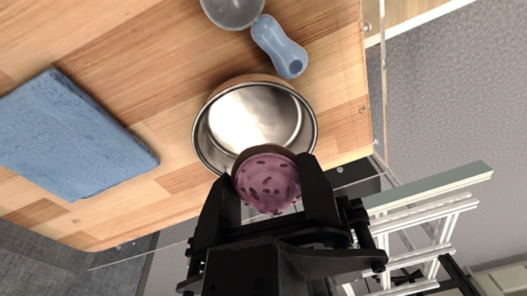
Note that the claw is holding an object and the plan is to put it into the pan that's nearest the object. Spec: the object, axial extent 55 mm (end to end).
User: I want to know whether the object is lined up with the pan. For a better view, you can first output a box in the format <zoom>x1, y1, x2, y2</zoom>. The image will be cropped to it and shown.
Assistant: <zoom>130, 0, 410, 280</zoom>
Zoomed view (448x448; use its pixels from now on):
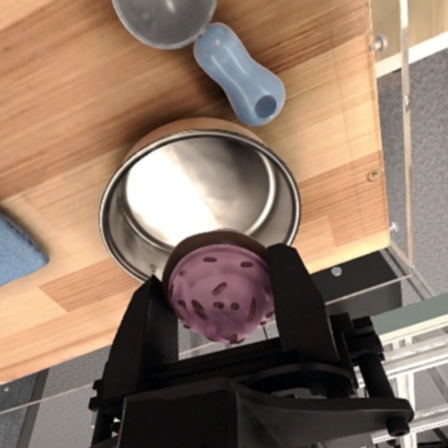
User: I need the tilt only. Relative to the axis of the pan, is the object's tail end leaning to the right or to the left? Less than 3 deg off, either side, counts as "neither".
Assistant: Left
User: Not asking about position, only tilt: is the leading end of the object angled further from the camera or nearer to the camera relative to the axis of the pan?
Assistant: Further
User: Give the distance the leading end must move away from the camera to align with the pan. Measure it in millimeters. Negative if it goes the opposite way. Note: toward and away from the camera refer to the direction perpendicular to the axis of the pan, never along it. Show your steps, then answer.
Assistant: Leading end at (226, 254), pan at (205, 226)
Gap along the axis ≈ 10.0 mm
Pushed straight in, it lands at (223, 241)
Its miss has a component of 18.1 px further from the camera
Scale that way ≈ 1.51 px/mm
Offset = 18.1 / 1.51 = 12.0 mm
Answer: -12.0
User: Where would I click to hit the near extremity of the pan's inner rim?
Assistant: (188, 139)
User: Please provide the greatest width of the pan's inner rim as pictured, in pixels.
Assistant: 186
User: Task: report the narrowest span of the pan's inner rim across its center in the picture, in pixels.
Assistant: 149
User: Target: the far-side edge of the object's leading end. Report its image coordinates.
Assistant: (229, 280)
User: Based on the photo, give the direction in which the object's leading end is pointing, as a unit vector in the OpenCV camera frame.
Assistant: [0.09, -0.45, 0.89]
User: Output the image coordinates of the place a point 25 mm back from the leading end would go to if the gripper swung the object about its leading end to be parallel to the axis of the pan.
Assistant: (234, 293)
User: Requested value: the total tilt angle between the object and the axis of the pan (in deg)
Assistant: 17
